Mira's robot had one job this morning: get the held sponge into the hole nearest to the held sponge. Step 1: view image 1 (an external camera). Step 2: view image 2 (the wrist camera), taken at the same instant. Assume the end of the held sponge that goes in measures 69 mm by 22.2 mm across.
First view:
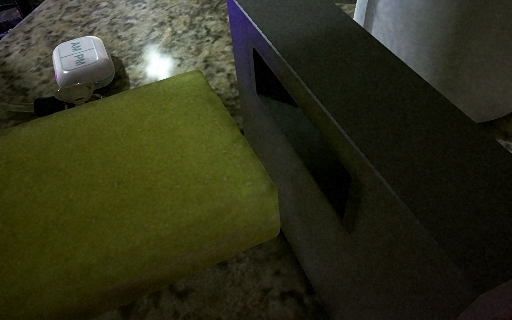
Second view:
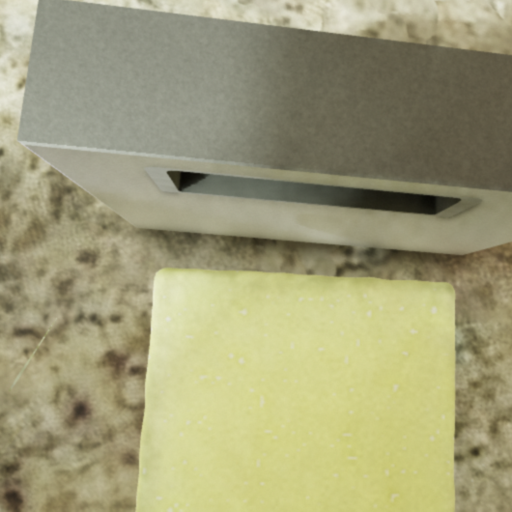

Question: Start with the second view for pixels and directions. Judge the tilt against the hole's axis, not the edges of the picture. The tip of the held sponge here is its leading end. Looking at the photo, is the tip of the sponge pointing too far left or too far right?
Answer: It's pointing too far left.

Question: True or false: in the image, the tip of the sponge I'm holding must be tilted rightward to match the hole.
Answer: True

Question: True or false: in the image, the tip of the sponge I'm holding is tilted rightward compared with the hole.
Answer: False

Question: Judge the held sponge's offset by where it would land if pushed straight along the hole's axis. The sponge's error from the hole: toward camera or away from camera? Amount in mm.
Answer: Toward camera, 1.8 mm.

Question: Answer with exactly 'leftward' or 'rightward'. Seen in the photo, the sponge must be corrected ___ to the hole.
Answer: rightward

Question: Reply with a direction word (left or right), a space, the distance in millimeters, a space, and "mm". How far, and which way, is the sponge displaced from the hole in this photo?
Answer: left 0.7 mm
